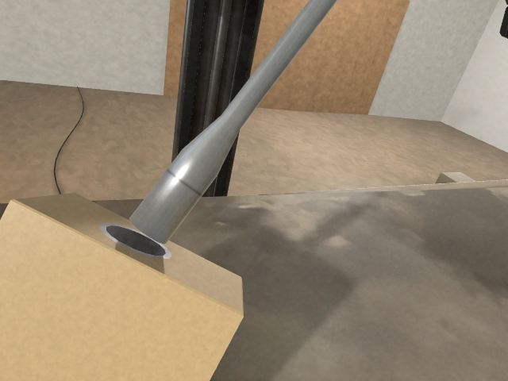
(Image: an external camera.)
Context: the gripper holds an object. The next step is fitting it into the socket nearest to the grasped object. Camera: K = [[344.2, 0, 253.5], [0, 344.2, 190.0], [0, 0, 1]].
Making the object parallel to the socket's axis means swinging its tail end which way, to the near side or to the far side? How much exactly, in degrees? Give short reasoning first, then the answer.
If it were straight, the object would be seen about 75° from end-on
It's seen about 79° from end-on
Its tail end leans 79 - 75 = 4° to the far side, so its leading end points to the near side
Answer: Near side, 4°
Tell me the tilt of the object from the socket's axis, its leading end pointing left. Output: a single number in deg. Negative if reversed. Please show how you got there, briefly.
Leading end at (147, 231)
50 mm back along its center line: (231, 115)
If it were straight, that would be at (214, 103)
The difference has a component of 20.4 px right
At about 2.92 px/mm, that's 20.4 / 2.92 = 7.0 mm
Its tail end leans asin(7.0 / 50) = 8° that way, so its leading end points left
Answer: 8
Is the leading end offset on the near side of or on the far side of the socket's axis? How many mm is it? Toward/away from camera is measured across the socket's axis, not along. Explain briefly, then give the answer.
Leading end at (147, 231), socket at (136, 240)
Gap along the axis ≈ 3.4 mm
Pushed straight in, it lands at (143, 240)
Its miss has a component of 2.6 px to the far side
Scale that way ≈ 0.86 px/mm
Offset = 2.6 / 0.86 = 3.0 mm
Answer: Far side, 3.0 mm
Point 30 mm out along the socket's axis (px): (178, 161)
